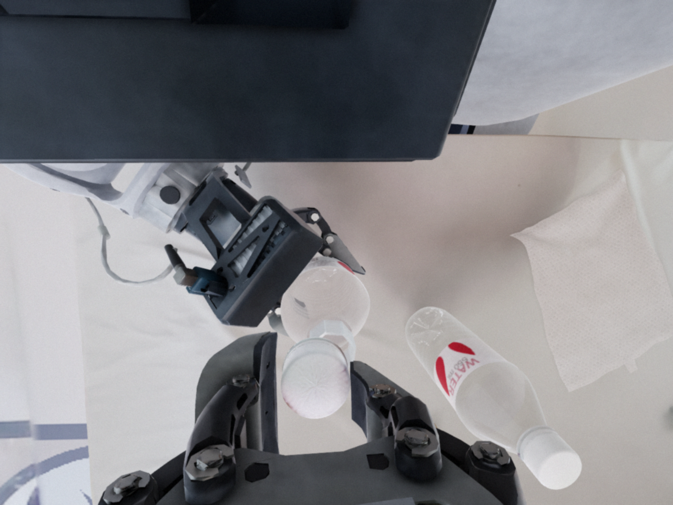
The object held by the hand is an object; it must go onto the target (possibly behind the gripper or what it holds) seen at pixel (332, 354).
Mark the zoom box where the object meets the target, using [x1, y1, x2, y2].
[250, 290, 400, 440]
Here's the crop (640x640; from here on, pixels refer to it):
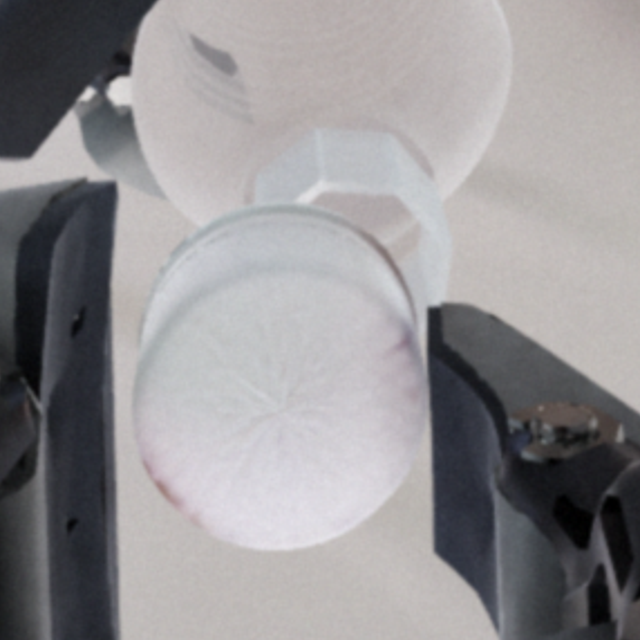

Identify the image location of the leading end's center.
[279, 337]

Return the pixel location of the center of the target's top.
[350, 276]

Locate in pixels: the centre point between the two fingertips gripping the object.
[279, 360]

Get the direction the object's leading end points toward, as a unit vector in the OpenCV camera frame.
[-0.08, -0.04, 1.00]

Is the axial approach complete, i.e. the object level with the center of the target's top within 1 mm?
No

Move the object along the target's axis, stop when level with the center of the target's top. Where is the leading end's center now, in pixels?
[278, 293]

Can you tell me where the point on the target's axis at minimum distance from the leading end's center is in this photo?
[356, 319]

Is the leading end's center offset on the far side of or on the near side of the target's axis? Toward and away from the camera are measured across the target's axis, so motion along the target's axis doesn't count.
Far side

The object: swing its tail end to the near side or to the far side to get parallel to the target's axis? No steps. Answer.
Far side
